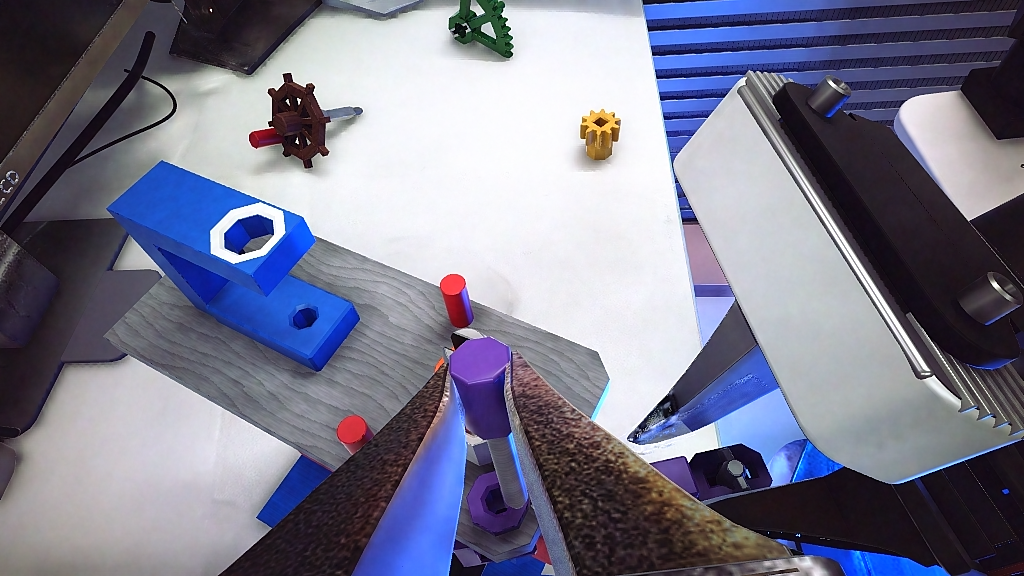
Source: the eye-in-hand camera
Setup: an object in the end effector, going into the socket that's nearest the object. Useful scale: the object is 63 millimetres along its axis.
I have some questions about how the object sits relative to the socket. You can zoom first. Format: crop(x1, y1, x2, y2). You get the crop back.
crop(440, 430, 580, 570)
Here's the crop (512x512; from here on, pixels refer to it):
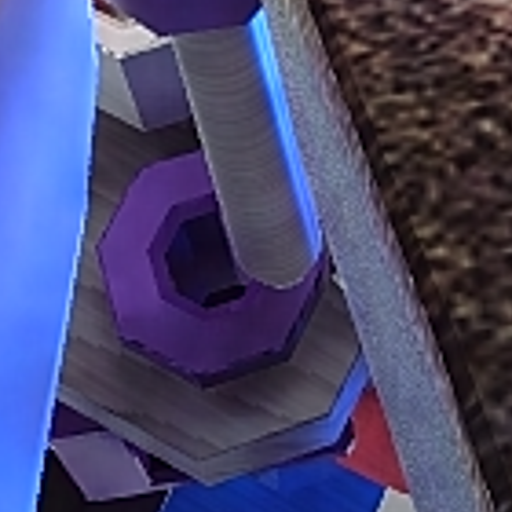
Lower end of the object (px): [283, 265]
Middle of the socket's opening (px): [210, 255]
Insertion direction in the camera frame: [0.08, 0.57, 0.82]
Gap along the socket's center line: 6.9 mm
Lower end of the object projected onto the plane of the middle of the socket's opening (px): [289, 289]
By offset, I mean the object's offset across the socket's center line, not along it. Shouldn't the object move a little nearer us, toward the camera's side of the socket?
No
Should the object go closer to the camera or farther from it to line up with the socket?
Farther
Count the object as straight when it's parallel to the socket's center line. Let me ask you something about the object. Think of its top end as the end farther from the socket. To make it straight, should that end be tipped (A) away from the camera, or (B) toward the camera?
B
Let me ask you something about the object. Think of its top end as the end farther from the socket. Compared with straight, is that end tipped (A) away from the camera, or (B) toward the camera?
A
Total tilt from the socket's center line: 14°
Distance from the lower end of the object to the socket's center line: 7.2 mm
